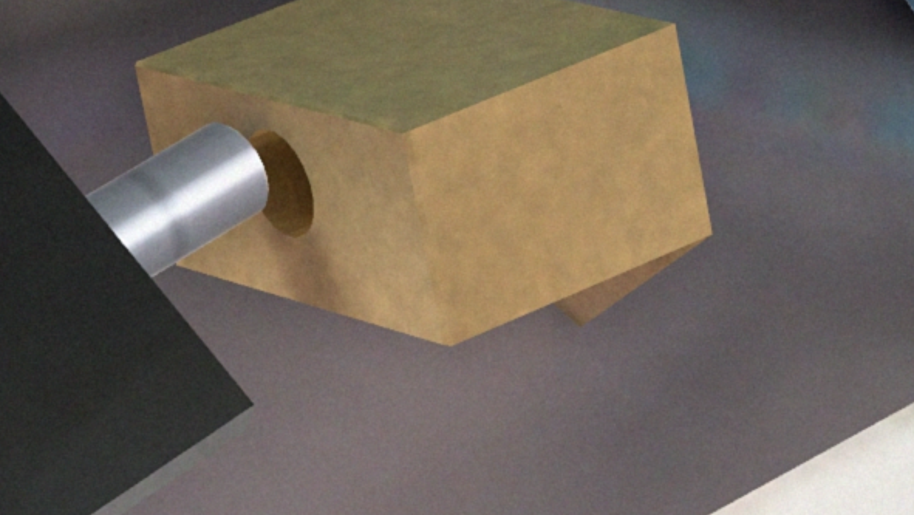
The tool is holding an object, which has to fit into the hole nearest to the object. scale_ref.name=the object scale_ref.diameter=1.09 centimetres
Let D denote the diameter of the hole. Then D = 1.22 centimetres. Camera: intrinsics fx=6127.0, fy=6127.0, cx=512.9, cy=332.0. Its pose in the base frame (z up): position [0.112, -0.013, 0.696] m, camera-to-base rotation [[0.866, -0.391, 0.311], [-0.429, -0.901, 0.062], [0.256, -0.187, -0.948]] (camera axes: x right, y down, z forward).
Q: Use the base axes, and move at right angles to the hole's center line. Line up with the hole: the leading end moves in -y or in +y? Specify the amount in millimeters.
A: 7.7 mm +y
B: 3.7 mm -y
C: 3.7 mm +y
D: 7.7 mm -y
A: B

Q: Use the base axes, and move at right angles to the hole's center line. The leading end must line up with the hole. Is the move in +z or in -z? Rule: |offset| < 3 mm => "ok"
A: ok

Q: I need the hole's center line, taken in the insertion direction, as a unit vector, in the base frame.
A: [0.97, 0.00, -0.23]

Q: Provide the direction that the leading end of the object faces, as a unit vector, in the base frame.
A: [0.97, 0.13, -0.21]

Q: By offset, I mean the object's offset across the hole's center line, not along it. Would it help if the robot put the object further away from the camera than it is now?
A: No
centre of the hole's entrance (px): (279, 183)
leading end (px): (238, 165)
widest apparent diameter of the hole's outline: 114 px
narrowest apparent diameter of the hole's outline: 57 px
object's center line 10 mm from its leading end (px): (168, 207)
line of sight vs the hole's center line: 60.2 degrees
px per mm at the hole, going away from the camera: 4.6
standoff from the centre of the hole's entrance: 2.7 mm
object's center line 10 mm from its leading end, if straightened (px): (162, 195)
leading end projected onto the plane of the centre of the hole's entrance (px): (259, 157)
